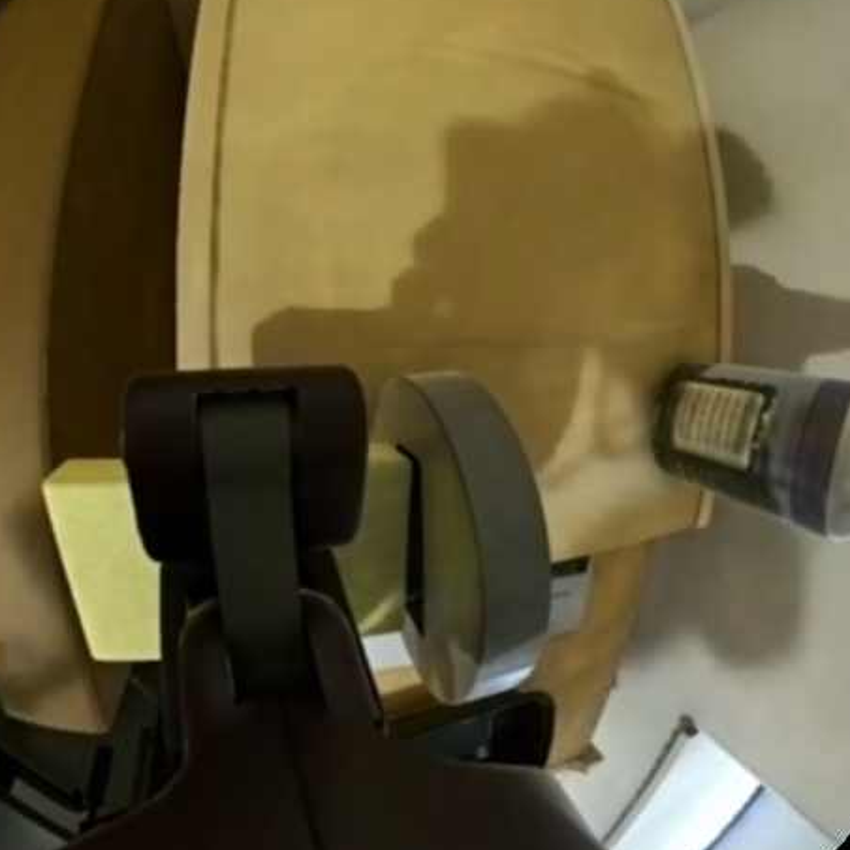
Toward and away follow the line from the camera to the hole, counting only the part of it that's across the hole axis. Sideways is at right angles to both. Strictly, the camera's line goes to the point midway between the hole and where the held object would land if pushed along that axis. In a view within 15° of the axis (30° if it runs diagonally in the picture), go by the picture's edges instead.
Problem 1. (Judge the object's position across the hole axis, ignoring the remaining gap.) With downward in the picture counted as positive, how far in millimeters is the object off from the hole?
-2.1 mm

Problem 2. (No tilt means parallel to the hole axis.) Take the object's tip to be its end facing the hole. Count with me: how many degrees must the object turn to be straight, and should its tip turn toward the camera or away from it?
7 degrees, toward the camera.

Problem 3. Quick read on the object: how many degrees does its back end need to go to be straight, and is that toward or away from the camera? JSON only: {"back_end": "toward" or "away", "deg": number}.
{"back_end": "away", "deg": 7}

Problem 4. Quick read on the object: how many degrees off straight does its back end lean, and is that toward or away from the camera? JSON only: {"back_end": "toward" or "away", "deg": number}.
{"back_end": "toward", "deg": 7}
